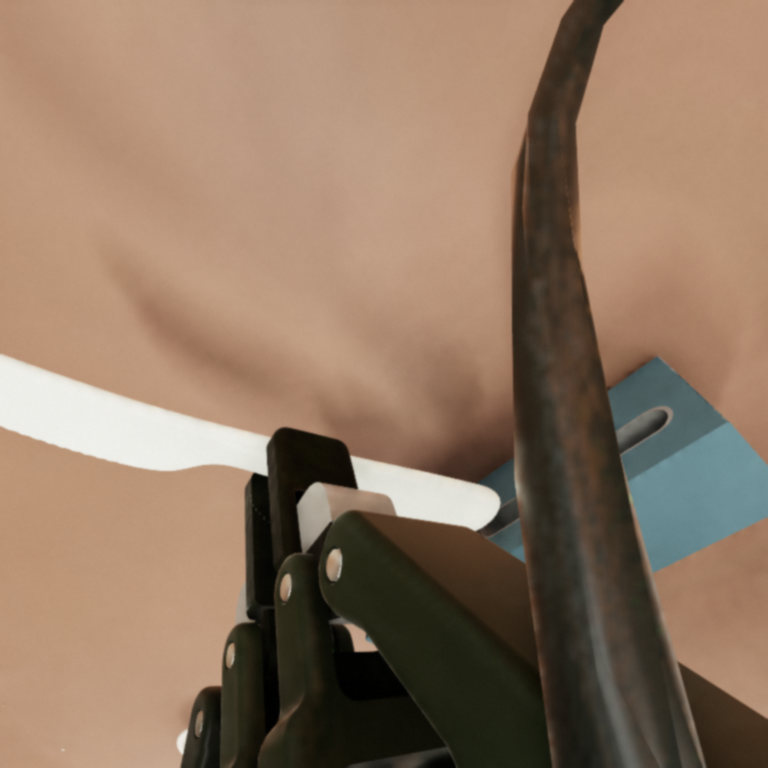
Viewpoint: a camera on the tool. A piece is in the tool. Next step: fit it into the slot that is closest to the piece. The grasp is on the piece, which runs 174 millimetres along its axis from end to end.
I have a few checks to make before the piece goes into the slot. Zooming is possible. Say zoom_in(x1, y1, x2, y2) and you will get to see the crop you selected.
zoom_in(300, 350, 600, 650)
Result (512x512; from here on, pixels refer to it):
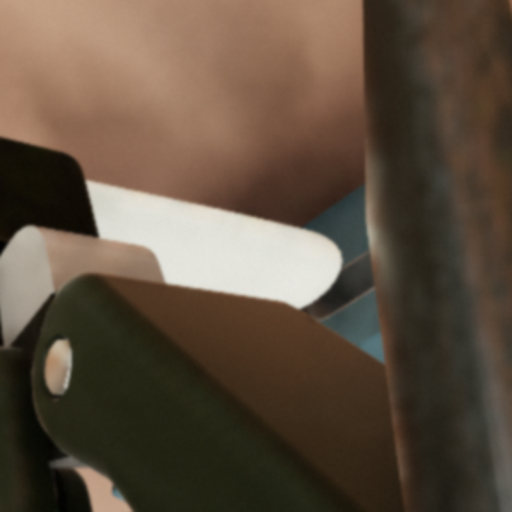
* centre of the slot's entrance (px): (353, 280)
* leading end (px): (323, 285)
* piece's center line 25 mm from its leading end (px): (229, 259)
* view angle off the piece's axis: 46 degrees
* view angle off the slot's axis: 50 degrees
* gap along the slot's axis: 8.2 mm
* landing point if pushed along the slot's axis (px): (349, 304)

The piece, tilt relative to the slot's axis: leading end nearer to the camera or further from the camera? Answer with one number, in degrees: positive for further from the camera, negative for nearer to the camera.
+8

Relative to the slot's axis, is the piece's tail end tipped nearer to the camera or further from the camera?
nearer

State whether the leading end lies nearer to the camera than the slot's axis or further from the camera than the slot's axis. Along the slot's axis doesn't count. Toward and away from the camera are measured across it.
nearer

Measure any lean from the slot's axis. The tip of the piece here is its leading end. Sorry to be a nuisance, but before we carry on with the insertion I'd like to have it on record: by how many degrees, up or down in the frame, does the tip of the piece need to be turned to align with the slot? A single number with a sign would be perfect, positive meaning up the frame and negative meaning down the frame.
-16°

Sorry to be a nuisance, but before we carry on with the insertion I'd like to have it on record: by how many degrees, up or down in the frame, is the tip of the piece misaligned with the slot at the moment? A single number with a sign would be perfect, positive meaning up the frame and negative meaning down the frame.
+16°
